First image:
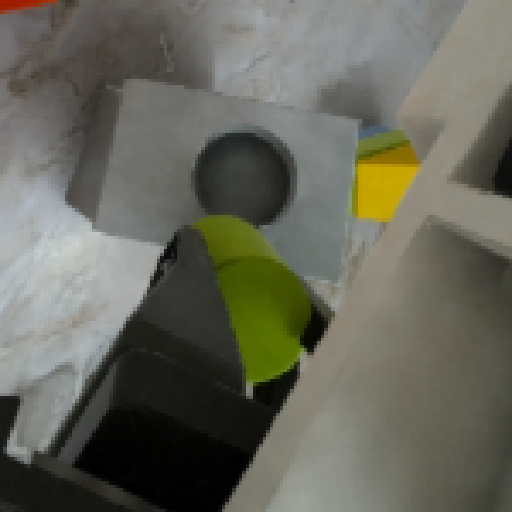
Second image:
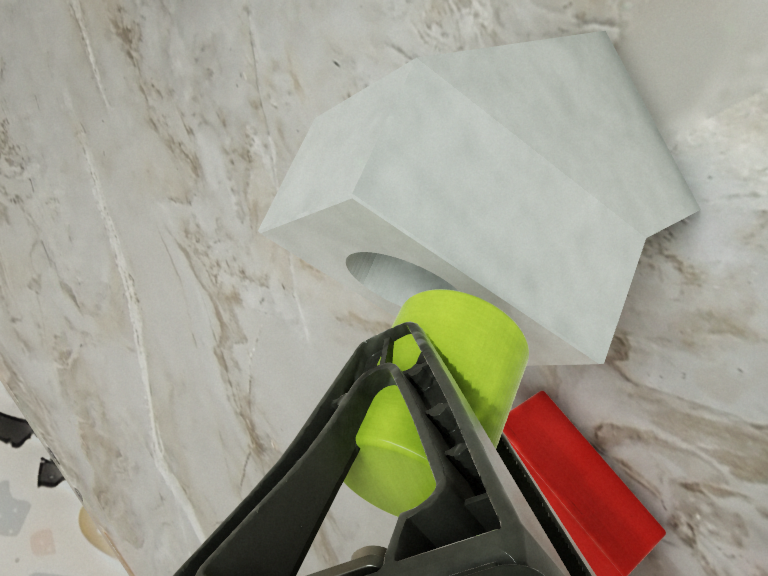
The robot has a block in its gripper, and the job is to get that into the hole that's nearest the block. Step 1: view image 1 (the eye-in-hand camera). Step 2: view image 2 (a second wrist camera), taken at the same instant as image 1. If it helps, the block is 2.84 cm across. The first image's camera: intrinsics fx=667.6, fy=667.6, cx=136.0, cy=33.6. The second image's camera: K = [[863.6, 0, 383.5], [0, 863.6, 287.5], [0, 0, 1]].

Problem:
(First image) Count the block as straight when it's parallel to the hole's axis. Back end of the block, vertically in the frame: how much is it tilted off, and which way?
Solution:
16°, down

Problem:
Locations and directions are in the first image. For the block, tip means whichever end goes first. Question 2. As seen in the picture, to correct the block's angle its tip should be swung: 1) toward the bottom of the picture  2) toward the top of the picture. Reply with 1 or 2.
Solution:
1

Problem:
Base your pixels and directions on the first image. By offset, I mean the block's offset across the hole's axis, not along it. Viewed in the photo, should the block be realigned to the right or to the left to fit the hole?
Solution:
Right

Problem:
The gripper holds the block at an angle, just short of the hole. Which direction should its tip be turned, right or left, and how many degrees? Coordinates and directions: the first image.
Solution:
Right, 7 degrees

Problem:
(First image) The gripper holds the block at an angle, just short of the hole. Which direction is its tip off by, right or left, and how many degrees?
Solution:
Left, 7 degrees

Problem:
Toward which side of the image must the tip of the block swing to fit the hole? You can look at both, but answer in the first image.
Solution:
Right

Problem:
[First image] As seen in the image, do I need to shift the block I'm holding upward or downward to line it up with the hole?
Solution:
upward
